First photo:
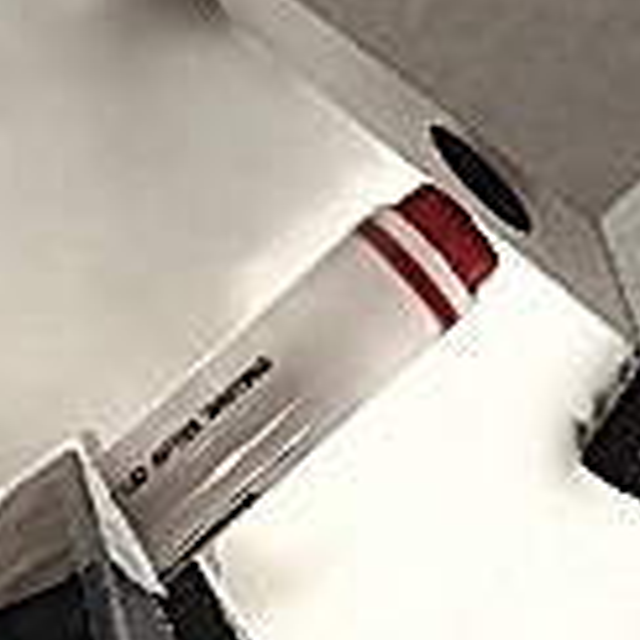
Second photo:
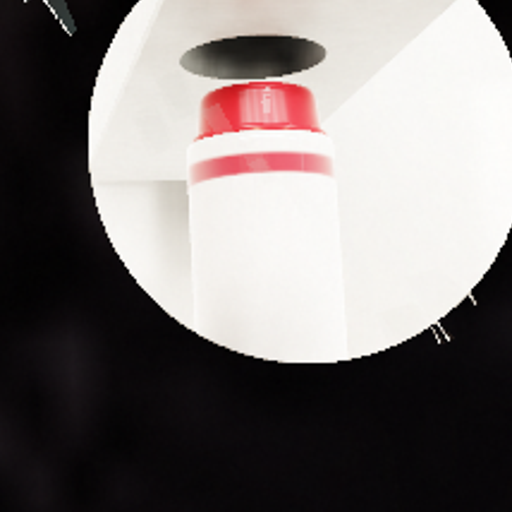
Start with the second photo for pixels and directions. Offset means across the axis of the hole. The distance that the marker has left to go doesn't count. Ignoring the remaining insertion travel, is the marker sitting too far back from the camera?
No.
